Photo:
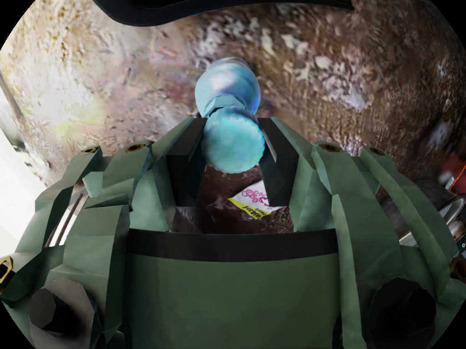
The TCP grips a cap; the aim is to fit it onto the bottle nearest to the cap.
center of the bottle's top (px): (225, 124)
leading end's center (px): (232, 132)
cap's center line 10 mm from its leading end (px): (232, 139)
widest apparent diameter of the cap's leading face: 56 px
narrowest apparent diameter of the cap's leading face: 51 px
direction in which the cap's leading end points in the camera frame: [0.00, -0.59, 0.81]
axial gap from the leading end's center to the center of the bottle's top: 4 mm
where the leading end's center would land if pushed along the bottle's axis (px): (232, 129)
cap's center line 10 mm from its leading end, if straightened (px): (232, 141)
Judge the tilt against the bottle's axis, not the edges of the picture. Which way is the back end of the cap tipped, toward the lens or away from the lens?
Toward the lens
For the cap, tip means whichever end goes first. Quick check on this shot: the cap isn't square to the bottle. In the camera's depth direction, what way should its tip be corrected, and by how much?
Toward the camera, 5°
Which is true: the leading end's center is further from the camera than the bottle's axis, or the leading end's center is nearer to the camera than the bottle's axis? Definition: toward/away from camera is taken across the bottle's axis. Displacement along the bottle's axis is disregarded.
further
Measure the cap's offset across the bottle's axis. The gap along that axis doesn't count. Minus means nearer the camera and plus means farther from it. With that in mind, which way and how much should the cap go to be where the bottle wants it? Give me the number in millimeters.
-3 mm
